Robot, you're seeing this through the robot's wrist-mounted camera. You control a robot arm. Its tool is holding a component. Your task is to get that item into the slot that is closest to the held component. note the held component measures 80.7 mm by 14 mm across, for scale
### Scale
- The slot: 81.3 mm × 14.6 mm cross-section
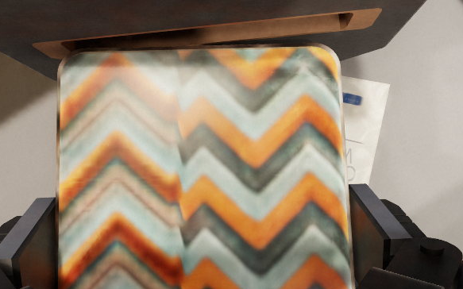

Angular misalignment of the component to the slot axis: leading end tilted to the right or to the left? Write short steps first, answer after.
Leading end at (200, 49)
50 mm back along its center line: (205, 221)
If it were straight, that would be at (214, 221)
The difference has a component of 9.5 px to the left
At about 3.56 px/mm, that's 9.5 / 3.56 = 2.7 mm
Its back end leans asin(2.7 / 50) = 3° that way, so its leading end points to the right
Final answer: right

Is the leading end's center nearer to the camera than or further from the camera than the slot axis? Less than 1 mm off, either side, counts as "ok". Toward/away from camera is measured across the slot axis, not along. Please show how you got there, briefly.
Leading end at (200, 49), slot at (207, 35)
Gap along the axis ≈ 2.4 mm
Pushed straight in, it lands at (200, 42)
Its miss has a component of 6.2 px further from the camera
Scale that way ≈ 1.04 px/mm
Offset = 6.2 / 1.04 = 6.0 mm
Final answer: further

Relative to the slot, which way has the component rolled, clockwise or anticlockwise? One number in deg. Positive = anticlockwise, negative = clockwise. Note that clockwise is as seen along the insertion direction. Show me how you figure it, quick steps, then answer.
Across its leading end, its midline runs from (73, 52) to (325, 46)
Matched to the slot, that would run from (76, 55) to (327, 44)
So it's rolled about 5° clockwise
Final answer: -5

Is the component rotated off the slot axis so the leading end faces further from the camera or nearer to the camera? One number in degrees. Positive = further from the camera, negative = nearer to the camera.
-2

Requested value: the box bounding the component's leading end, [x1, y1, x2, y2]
[66, 40, 330, 58]

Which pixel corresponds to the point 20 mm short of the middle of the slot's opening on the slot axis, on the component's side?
(213, 103)

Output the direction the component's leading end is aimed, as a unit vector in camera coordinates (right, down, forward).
[-0.04, -0.99, 0.14]

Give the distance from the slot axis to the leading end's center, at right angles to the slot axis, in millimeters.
6.4
